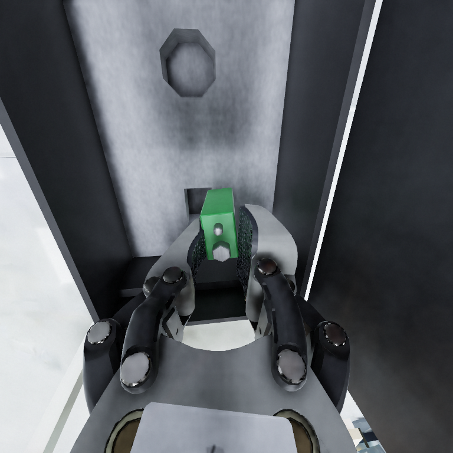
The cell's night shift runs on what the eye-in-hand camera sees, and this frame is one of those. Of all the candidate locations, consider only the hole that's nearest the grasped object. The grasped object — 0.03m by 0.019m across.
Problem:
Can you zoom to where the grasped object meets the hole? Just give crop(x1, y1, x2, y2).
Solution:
crop(170, 160, 280, 270)
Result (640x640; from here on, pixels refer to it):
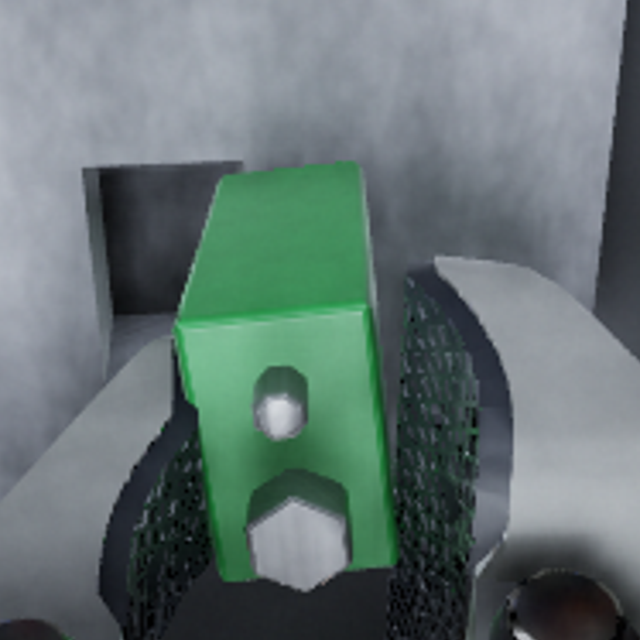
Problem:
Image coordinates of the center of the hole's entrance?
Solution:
(171, 278)
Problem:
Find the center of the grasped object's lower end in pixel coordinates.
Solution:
(303, 273)
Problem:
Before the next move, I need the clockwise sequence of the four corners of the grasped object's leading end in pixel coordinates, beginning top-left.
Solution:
(216, 173), (361, 157), (383, 365), (249, 379)
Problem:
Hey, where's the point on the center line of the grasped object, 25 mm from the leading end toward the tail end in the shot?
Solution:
(298, 348)
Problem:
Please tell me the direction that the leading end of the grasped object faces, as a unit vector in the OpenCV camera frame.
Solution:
[0.00, -0.44, 0.90]
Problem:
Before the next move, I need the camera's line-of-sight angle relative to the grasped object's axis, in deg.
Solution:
21
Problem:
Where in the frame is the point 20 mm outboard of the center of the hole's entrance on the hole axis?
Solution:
(171, 341)
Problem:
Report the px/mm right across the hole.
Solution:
7.4
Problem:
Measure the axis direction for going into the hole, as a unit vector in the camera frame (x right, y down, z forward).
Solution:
[-0.11, -0.47, 0.88]
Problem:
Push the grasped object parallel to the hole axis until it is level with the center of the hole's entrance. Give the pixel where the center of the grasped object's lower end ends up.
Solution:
(301, 265)
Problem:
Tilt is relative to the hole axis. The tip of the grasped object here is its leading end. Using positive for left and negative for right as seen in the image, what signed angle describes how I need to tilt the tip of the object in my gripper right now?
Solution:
7°
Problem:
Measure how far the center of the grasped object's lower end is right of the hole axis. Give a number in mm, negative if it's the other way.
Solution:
17.8
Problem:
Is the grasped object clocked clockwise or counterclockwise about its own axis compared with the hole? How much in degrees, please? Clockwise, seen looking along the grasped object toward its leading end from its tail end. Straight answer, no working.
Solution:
6° counterclockwise
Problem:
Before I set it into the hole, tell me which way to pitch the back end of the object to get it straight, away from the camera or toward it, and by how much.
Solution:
Away from the camera by 2°
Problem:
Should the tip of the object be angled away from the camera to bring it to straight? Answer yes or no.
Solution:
no
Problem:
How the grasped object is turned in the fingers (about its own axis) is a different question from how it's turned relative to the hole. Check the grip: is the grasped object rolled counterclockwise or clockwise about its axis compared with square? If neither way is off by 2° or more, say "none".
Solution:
counterclockwise
